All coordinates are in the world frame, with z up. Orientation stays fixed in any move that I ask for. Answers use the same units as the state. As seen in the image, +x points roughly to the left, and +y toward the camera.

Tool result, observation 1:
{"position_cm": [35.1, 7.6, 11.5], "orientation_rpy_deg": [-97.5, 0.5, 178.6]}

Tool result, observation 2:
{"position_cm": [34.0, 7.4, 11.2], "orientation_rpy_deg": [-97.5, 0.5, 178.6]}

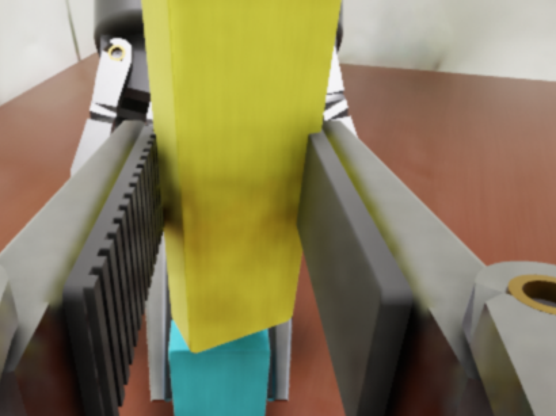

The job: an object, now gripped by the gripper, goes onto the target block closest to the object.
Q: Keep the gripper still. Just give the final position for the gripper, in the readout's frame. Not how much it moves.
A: [34.0, 7.4, 11.2]

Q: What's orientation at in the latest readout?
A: [-97.5, 0.5, 178.6]

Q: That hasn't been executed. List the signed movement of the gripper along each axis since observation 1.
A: [-1.1, -0.2, -0.3]
